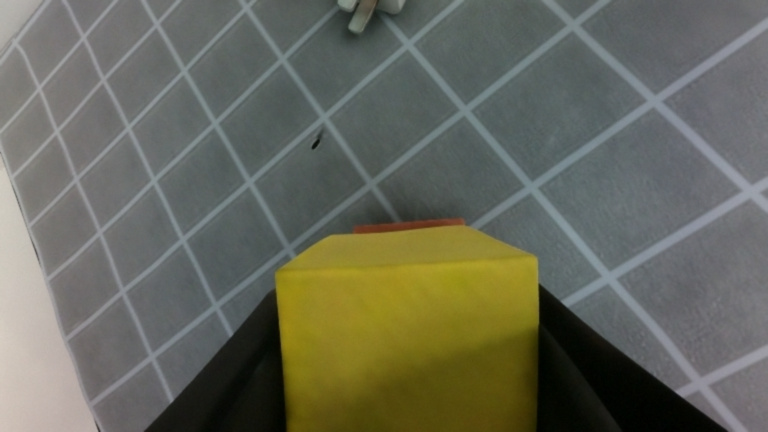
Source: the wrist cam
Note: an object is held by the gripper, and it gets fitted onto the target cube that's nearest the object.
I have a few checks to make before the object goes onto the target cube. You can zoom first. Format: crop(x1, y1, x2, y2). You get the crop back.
crop(240, 112, 560, 432)
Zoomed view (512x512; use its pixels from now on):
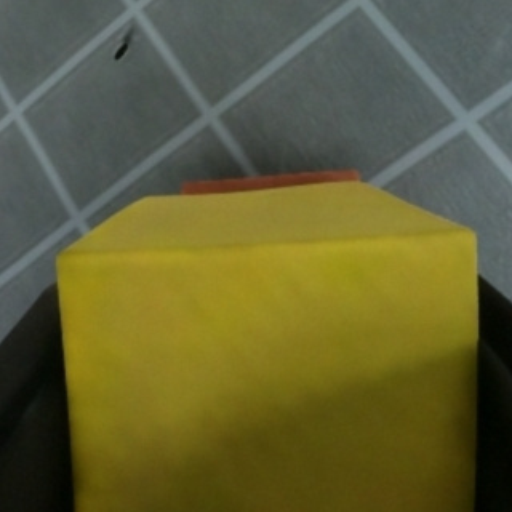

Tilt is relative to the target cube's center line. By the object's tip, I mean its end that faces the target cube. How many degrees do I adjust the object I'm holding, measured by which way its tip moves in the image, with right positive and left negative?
13°

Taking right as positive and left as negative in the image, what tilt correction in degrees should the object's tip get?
13°

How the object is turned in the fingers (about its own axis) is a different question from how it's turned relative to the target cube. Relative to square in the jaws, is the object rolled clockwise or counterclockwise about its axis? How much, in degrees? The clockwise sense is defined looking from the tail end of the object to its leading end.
1 degree clockwise

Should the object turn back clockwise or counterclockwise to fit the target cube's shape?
counterclockwise

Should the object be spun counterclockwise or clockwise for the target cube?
Counterclockwise

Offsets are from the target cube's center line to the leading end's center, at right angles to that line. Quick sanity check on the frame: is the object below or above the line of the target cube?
Below

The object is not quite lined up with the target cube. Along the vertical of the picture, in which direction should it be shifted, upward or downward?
Upward

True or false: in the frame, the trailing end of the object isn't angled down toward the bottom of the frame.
False
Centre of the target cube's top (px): (261, 276)
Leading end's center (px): (255, 296)
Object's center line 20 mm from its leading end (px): (259, 357)
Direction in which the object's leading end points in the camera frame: [0.04, -0.06, 1.00]
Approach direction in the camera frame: [0.27, 0.08, 0.96]

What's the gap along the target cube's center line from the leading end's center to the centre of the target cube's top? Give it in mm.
Hard to tell when looking along the axis: probably 0 to 9 mm. A side view would help.
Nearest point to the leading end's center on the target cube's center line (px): (252, 283)
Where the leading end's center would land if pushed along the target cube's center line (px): (264, 289)
